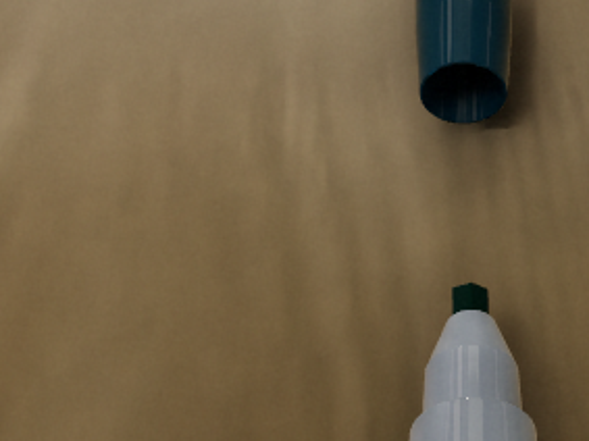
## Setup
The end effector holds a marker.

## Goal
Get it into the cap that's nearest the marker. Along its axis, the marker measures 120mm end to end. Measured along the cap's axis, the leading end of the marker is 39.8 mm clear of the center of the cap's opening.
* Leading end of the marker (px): (466, 284)
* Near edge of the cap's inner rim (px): (463, 63)
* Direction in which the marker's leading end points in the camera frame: [-0.03, -0.68, 0.73]
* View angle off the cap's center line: 45°
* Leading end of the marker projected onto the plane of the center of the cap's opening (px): (465, 79)
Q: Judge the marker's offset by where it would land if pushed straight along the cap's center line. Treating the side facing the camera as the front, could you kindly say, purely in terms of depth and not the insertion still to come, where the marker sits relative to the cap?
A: In front of it
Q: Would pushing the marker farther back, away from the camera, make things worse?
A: No
